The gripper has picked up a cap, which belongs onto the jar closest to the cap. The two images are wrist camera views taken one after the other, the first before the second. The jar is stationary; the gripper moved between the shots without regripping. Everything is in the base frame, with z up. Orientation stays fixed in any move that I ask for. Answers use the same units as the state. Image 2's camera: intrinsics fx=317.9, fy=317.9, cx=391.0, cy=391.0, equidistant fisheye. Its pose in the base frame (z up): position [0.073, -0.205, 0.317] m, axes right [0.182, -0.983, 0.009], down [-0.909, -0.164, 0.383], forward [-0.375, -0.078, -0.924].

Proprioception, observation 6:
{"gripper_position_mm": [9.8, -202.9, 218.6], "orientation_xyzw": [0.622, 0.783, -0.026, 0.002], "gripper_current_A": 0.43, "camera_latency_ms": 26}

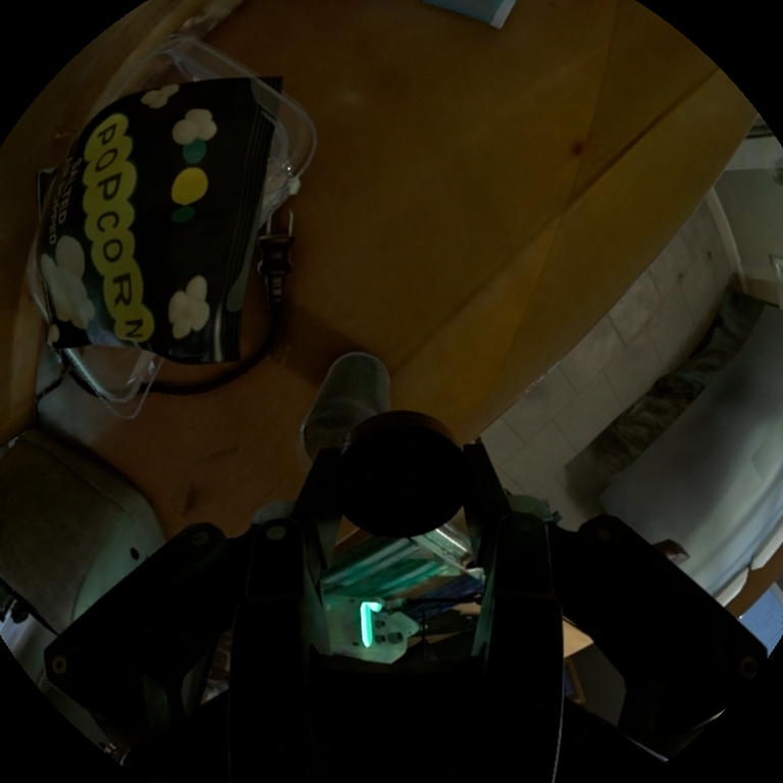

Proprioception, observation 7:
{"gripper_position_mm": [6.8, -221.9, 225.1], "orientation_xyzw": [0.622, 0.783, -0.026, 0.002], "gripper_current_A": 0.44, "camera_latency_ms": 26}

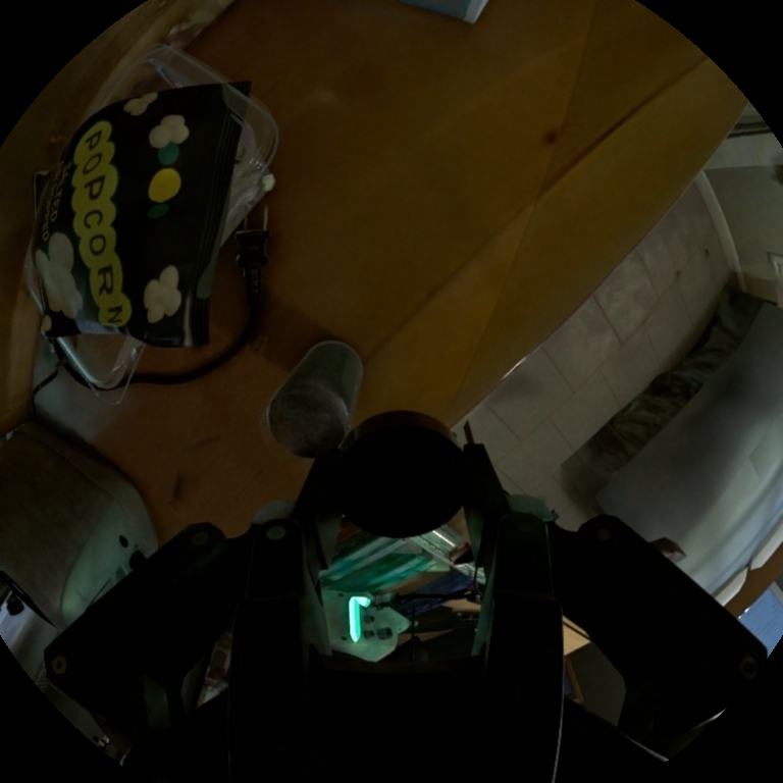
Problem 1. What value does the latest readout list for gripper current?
0.44 A
